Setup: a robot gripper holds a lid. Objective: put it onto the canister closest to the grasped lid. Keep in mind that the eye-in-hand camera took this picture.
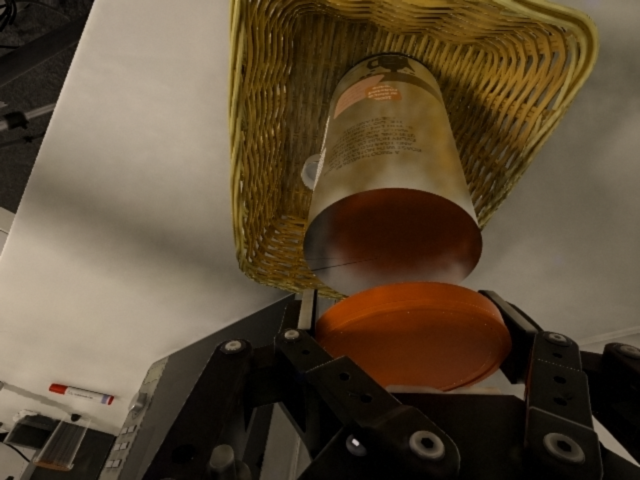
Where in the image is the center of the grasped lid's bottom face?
(403, 340)
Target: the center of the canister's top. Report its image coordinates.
(388, 256)
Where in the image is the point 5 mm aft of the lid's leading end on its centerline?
(405, 351)
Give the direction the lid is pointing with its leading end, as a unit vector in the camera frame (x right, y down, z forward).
[0.00, -0.69, 0.72]
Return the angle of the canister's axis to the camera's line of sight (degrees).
50°
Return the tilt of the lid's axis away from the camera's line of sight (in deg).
61°
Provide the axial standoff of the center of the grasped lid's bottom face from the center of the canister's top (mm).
26.3 mm
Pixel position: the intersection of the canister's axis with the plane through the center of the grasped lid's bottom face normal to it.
(390, 311)
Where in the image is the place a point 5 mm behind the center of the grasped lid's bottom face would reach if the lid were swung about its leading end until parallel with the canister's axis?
(403, 351)
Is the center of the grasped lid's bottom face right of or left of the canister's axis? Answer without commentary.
Right
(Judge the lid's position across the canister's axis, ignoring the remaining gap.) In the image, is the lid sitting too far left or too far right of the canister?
Right
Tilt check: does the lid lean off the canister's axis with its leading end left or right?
Left
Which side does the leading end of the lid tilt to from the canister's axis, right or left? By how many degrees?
Left, 7°
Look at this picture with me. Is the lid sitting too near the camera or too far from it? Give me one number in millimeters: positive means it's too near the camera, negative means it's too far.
-22.6 mm
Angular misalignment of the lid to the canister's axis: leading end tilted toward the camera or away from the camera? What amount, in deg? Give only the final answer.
Away, 3°
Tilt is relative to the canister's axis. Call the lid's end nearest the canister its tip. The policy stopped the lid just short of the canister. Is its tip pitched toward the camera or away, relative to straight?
Its tip is pitched away from the camera.
